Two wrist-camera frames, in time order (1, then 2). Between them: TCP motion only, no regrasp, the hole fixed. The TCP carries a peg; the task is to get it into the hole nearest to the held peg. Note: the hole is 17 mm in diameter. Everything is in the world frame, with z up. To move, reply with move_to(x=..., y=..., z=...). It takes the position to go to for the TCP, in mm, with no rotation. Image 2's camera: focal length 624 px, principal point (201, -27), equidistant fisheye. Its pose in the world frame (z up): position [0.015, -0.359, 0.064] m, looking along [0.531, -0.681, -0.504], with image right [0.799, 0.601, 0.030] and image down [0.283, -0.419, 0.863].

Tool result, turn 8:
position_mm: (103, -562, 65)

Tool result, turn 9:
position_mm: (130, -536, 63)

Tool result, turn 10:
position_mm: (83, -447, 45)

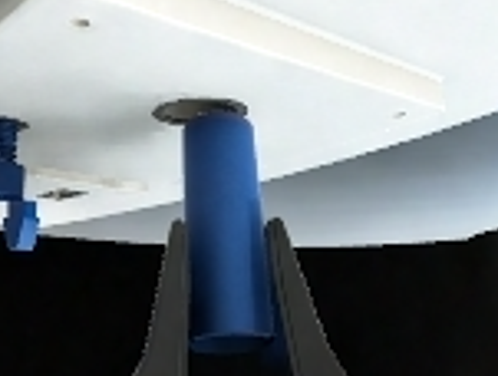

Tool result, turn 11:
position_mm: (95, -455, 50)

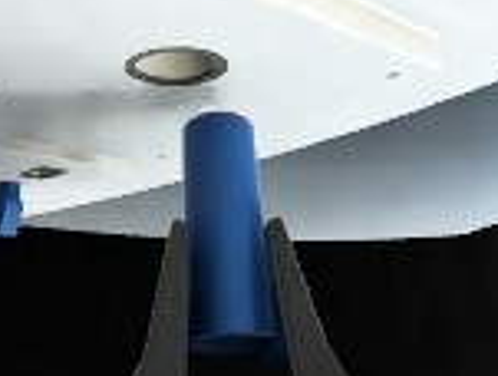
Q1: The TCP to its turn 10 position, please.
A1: move_to(x=83, y=-447, z=45)
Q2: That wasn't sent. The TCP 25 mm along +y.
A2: move_to(x=95, y=-430, z=50)
